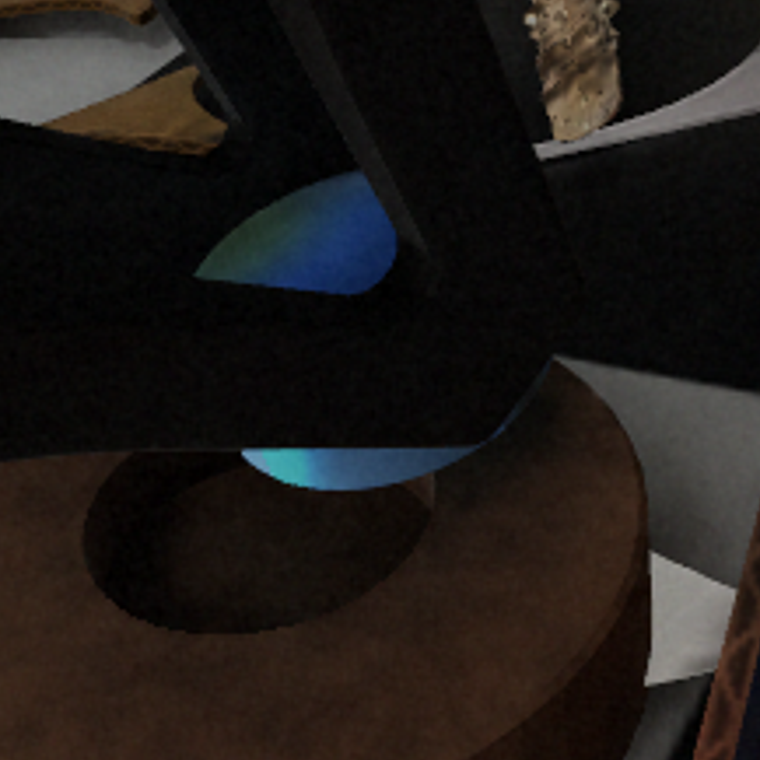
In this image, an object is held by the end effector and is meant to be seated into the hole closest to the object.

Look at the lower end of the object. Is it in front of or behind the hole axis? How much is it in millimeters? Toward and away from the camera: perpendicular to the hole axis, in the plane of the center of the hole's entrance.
behind, 8.4 mm
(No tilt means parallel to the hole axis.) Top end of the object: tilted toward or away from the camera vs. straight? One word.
toward
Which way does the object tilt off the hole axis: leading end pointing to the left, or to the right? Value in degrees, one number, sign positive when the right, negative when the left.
9
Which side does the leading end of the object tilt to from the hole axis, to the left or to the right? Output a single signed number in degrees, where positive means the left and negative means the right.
-9
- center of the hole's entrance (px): [256, 503]
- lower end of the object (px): [386, 370]
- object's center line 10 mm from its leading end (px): [351, 278]
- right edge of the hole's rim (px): [432, 469]
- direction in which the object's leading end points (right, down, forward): [0.34, 0.76, 0.56]
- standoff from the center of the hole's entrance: 4.6 mm
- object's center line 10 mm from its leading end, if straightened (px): [370, 270]
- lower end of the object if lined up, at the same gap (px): [245, 459]
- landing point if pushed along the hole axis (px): [393, 414]
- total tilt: 9°
